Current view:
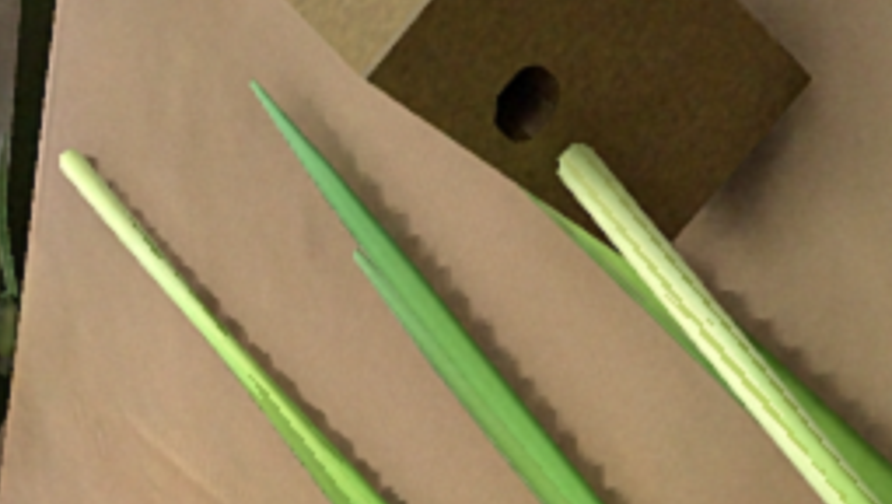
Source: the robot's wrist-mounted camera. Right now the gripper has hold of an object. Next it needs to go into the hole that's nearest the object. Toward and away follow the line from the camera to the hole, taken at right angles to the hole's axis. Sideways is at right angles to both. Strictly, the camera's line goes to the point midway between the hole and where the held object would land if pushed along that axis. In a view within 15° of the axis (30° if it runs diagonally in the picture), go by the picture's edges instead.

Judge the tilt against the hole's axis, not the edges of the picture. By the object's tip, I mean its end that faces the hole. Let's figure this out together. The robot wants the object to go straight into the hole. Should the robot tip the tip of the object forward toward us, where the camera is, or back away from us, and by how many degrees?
Forward toward us, 11 degrees.
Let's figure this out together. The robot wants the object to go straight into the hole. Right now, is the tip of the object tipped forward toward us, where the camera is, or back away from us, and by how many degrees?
Back away from us, 11 degrees.
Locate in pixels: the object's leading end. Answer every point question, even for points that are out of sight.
(572, 159)
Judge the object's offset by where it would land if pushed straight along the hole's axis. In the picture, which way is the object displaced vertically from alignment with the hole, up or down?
Down
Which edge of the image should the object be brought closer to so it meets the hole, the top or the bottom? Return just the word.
top
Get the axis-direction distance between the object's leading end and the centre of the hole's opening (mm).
1.0 mm
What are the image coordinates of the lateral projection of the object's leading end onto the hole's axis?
(532, 109)
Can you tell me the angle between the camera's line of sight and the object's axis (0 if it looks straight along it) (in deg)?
38°
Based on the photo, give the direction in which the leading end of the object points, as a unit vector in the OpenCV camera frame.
[-0.49, -0.60, 0.63]
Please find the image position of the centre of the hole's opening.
(527, 104)
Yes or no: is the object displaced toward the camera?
No
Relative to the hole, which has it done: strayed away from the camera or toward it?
away
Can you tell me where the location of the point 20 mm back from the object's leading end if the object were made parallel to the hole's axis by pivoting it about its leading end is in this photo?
(684, 268)
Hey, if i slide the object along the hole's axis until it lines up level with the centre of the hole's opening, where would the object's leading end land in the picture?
(567, 154)
